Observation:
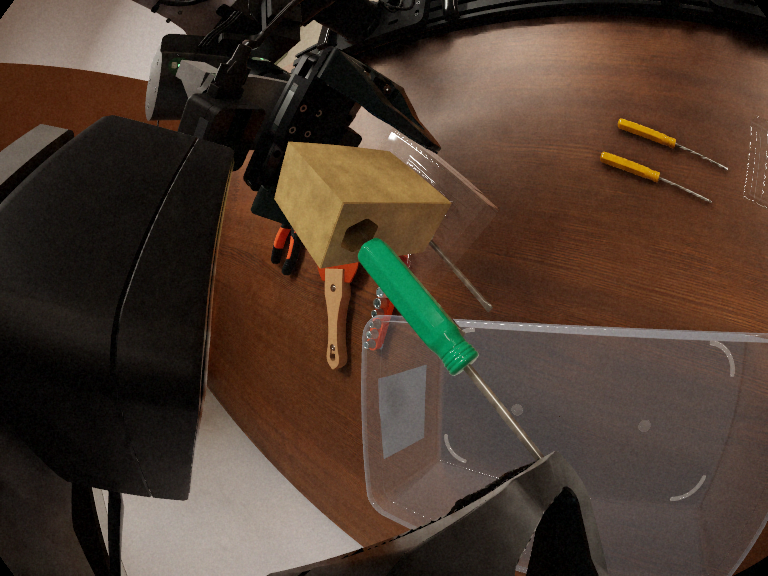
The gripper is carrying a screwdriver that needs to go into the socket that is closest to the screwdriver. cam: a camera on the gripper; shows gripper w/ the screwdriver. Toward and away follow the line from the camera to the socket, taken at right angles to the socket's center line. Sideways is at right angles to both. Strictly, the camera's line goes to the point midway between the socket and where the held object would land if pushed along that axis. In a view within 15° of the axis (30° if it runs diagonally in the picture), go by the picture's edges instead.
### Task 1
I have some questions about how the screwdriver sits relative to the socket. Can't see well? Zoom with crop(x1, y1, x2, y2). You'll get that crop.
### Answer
crop(310, 180, 460, 330)
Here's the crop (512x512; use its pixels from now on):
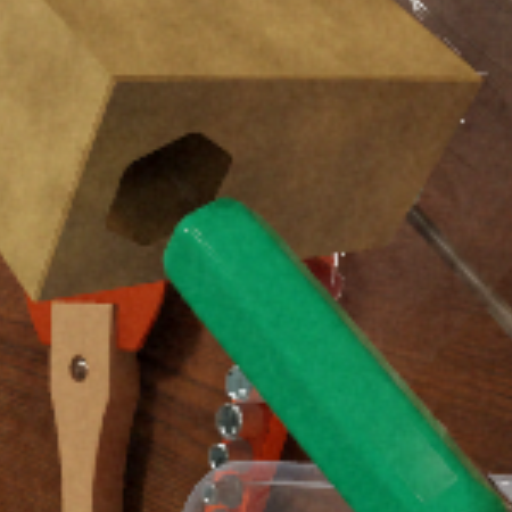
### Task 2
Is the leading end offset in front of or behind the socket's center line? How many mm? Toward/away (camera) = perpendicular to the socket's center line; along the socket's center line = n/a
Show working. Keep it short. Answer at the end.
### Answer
Leading end at (200, 228), socket at (169, 190)
Gap along the axis ≈ 7.6 mm
Pushed straight in, it lands at (162, 183)
Its miss has a component of 9.9 px toward the viewer
Scale that way ≈ 5.57 px/mm
Offset = 9.9 / 5.57 = 1.8 mm
So: In front, 1.8 mm
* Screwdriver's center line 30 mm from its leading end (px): (378, 444)
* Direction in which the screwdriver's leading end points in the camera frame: [-0.56, -0.71, 0.44]
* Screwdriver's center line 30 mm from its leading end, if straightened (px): (377, 442)
